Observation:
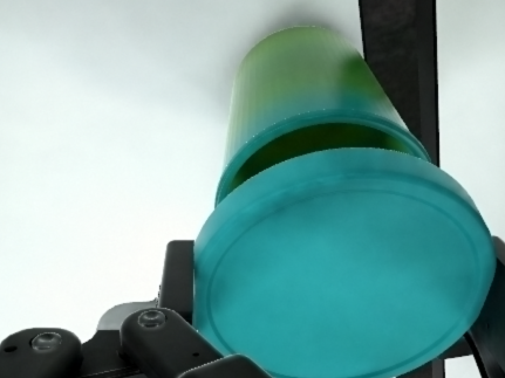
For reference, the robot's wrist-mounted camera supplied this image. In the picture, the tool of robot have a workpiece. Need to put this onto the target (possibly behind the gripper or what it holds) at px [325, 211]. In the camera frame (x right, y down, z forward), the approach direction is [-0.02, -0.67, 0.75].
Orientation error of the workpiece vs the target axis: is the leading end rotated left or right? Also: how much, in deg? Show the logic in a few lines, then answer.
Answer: Leading end at [335, 271]
10 mm back along its center line: [341, 300]
If it were straight, that would be at [341, 300]
The difference has a component of 0.9 px right
At about 4.28 px/mm, that's 0.9 / 4.28 = 0.2 mm
Its rear end leans asin(0.2 / 10) = 1° that way, so its leading end points left
Final answer: 1° left
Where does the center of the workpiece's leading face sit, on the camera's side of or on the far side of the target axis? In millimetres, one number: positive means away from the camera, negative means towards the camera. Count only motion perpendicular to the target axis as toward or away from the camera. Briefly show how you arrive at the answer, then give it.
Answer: Leading end at [335, 271], target at [325, 211]
Gap along the axis ≈ 35.8 mm
Pushed straight on, it lands at [317, 185]
Its miss has a component of 27.9 px towards the camera
Scale that way ≈ 2.65 px/mm
Offset = 27.9 / 2.65 = 10.5 mm
Final answer: -10.5
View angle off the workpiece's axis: 45°
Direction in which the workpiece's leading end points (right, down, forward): [-0.04, -0.65, 0.76]
